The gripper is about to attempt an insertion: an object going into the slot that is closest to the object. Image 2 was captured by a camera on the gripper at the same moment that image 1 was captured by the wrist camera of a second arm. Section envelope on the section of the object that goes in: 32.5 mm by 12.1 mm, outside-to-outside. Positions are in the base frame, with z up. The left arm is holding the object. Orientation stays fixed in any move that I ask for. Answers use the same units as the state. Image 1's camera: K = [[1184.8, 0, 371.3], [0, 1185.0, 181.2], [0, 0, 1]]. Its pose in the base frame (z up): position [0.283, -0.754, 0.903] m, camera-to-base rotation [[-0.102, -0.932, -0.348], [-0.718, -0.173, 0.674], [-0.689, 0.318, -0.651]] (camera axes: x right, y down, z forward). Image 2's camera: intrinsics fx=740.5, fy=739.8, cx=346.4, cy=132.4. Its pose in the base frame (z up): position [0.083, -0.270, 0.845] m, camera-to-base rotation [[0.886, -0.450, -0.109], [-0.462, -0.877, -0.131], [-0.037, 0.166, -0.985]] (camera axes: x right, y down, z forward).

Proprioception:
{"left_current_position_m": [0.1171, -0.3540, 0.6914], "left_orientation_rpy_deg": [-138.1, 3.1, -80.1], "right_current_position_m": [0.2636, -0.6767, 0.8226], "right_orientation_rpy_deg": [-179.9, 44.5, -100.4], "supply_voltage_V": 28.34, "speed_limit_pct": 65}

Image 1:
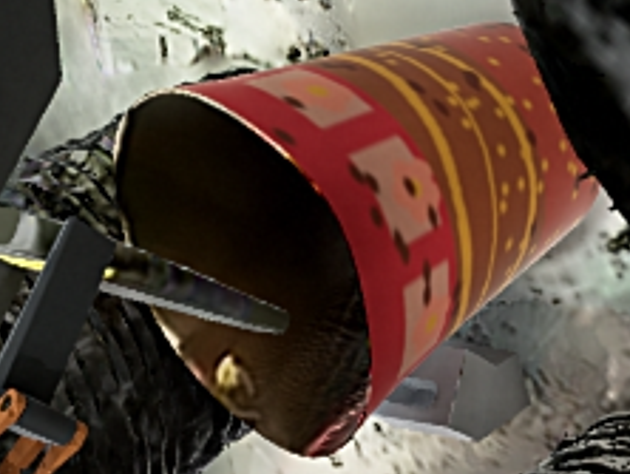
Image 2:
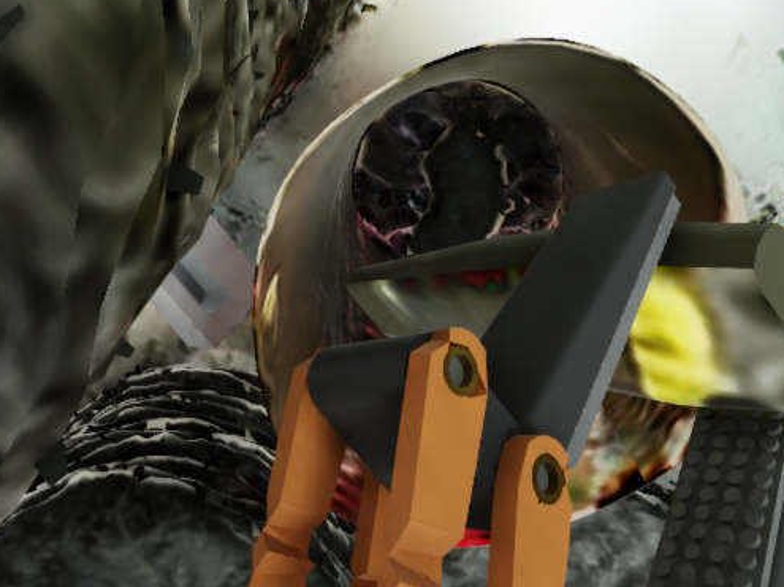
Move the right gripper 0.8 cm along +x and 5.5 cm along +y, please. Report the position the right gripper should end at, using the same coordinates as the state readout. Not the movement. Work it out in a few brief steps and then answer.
Now at [0.2636, -0.6767, 0.8226]
Move by [0.0080, 0.0550, 0.0000]
x: 0.2636 + 0.0080 = 0.2716
y: -0.6767 + 0.0550 = -0.6217
z: 0.8226 + 0.0000 = 0.8226
=> [0.2716, -0.6217, 0.8226]
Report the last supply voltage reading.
28.34 V
